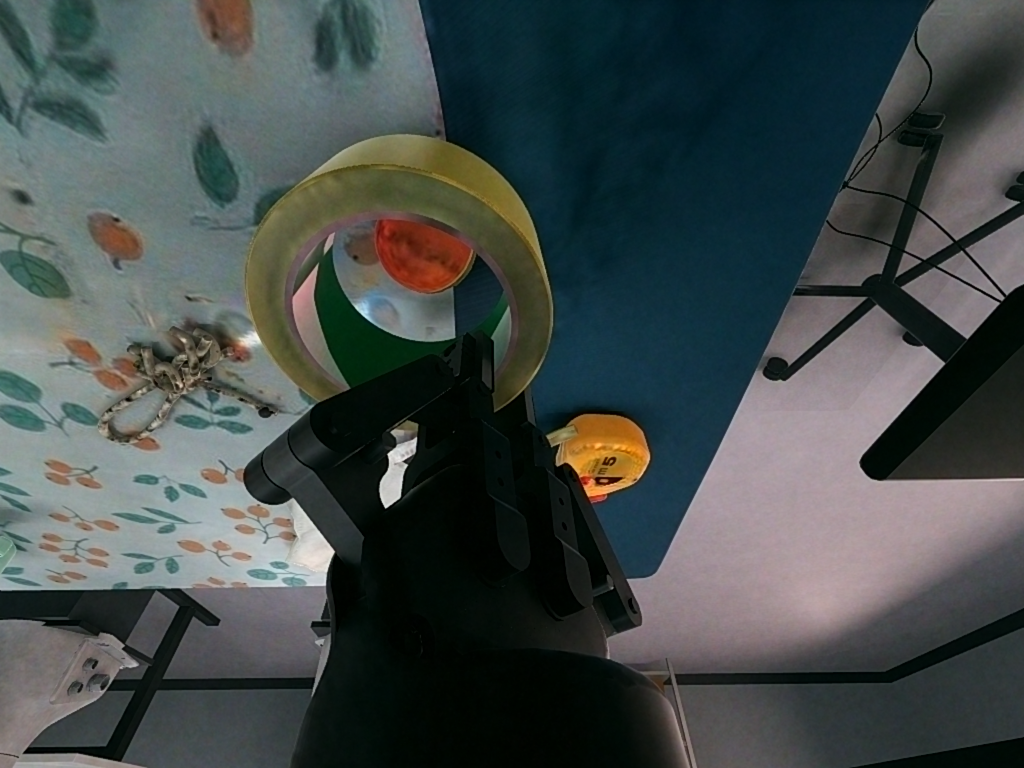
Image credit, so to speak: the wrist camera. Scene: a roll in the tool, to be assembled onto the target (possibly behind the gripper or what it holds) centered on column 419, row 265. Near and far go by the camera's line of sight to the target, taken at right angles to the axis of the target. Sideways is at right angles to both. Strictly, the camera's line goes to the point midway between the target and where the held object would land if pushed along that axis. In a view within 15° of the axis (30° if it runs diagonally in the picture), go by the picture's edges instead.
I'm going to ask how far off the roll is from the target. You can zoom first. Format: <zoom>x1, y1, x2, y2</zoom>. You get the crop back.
<zoom>220, 60, 600, 440</zoom>
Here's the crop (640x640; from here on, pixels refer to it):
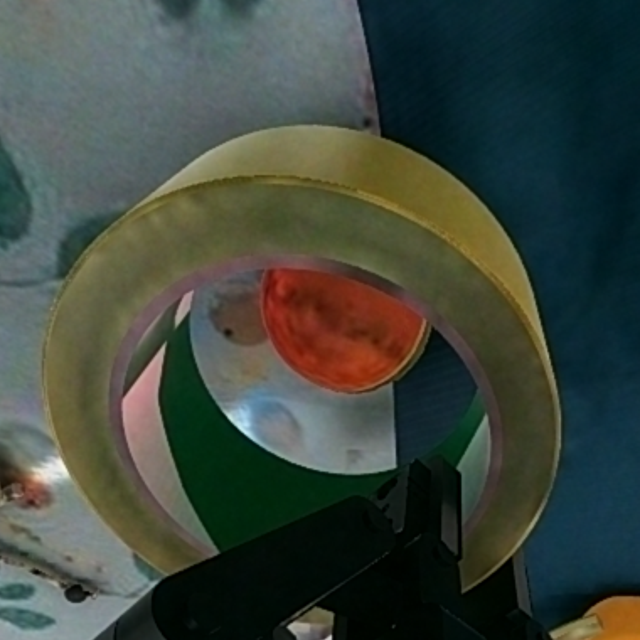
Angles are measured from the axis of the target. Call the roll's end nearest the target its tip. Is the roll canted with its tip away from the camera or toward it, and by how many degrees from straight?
Tip away from the camera, 4°
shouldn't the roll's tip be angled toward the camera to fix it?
yes
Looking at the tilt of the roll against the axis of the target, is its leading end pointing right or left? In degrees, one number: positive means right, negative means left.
0
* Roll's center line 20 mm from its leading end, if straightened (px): [327, 394]
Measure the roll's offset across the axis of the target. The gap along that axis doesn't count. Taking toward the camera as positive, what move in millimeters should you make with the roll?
-2 mm
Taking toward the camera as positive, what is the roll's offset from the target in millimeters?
2 mm
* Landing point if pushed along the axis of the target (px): [343, 342]
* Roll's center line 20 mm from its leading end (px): [329, 389]
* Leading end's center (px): [339, 353]
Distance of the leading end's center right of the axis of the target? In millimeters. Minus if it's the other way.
2
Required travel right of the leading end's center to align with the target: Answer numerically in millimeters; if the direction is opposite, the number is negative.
-2
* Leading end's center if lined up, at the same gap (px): [331, 357]
